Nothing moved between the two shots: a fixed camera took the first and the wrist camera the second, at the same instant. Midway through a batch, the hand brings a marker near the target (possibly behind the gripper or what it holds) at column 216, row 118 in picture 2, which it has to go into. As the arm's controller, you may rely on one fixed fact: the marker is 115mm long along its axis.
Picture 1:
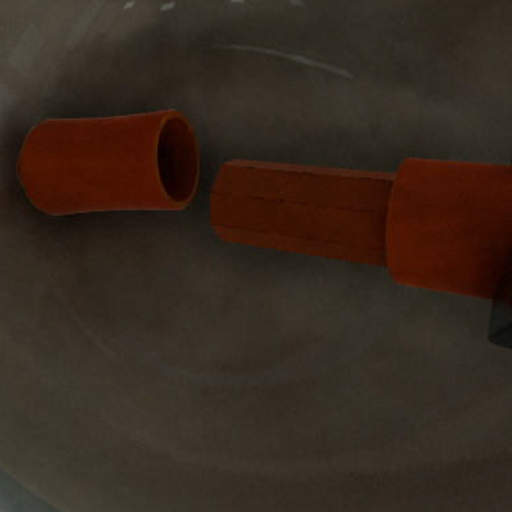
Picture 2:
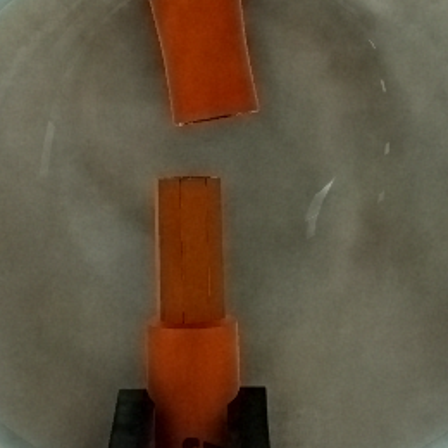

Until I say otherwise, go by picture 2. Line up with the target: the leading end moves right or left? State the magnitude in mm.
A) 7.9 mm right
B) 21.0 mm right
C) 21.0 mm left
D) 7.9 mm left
A
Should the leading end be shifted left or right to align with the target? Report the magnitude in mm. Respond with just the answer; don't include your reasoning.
right, 7.9 mm
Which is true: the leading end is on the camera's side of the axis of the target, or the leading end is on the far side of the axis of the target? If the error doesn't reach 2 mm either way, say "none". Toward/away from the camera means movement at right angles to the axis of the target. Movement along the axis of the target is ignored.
none
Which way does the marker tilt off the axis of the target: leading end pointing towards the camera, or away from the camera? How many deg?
0°
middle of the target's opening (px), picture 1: (177, 159)
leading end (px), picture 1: (228, 199)
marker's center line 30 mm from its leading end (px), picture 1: (427, 224)
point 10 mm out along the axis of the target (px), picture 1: (231, 156)
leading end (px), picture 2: (187, 177)
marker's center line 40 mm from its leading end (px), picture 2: (192, 391)
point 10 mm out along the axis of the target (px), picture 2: (225, 168)
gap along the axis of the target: 10.5 mm
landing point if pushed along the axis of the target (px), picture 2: (178, 124)
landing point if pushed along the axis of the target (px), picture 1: (170, 201)
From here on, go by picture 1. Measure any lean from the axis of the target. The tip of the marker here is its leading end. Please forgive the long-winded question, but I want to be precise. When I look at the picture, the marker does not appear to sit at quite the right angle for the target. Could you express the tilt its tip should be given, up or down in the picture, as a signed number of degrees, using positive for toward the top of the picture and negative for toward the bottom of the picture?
-8°
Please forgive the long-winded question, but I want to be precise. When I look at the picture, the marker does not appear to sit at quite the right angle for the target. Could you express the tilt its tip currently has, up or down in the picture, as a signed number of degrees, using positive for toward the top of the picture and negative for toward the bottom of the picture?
+8°
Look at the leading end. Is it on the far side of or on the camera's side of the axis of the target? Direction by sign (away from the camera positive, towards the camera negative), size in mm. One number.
-3.4
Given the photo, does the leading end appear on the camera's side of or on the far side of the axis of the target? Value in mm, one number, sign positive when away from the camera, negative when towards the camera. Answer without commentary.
-3.4
